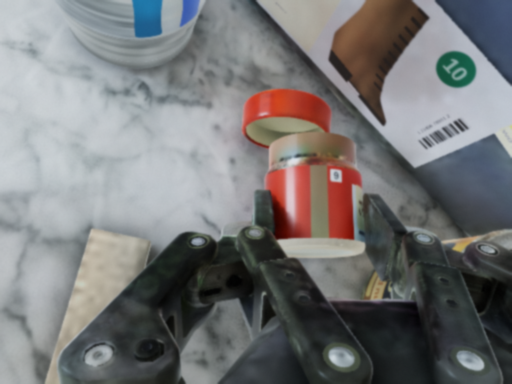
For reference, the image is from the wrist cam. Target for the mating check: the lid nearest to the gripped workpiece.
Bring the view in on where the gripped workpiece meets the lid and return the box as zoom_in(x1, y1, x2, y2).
zoom_in(200, 100, 420, 320)
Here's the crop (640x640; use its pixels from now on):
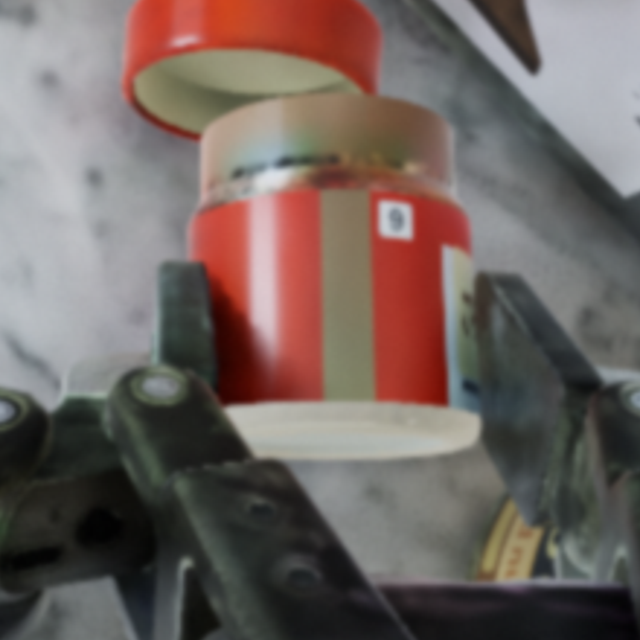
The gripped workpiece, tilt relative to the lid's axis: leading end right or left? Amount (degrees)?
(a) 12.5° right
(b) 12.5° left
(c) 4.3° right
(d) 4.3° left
d
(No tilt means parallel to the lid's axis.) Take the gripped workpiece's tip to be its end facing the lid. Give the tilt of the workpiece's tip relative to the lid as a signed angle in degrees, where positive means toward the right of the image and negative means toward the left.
-4.3°
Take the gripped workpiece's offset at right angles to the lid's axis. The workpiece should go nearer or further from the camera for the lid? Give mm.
Further, 4.9 mm.
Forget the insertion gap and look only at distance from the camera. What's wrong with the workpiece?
Too close to the camera.
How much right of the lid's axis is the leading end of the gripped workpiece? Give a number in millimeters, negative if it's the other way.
+13.2
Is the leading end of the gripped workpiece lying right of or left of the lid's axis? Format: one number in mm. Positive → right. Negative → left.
+13.2
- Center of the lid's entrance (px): (247, 103)
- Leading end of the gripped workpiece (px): (324, 142)
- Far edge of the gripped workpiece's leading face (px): (317, 183)
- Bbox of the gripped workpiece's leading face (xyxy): [201, 92, 452, 183]
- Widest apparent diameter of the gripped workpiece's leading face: 252 px
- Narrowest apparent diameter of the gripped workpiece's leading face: 91 px
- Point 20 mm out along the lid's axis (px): (238, 215)
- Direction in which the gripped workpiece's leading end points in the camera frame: [0.02, -0.97, 0.25]
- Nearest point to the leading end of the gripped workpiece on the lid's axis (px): (244, 149)
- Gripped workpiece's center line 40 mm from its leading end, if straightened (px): (310, 386)
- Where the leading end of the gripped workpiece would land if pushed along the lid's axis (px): (327, 95)
